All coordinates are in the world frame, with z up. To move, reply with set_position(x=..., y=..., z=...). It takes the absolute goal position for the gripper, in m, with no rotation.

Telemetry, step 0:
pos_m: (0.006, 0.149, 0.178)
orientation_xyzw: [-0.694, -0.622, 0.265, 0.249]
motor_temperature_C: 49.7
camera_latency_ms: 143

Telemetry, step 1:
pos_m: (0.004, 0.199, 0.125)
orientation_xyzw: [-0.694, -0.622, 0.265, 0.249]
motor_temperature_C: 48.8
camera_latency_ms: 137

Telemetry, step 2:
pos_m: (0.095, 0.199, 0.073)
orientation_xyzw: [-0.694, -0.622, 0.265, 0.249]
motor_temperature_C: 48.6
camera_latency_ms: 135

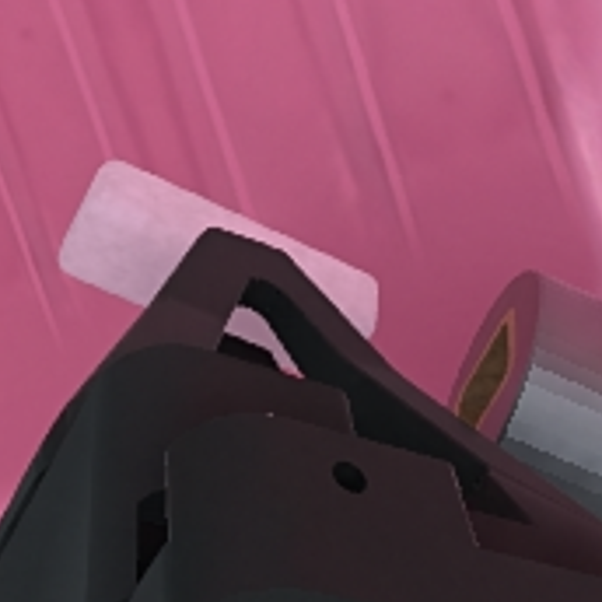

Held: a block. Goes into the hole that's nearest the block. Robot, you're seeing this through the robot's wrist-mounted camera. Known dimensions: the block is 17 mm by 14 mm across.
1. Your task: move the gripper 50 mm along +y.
set_position(x=0.095, y=0.249, z=0.073)
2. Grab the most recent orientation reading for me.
[-0.694, -0.622, 0.265, 0.249]
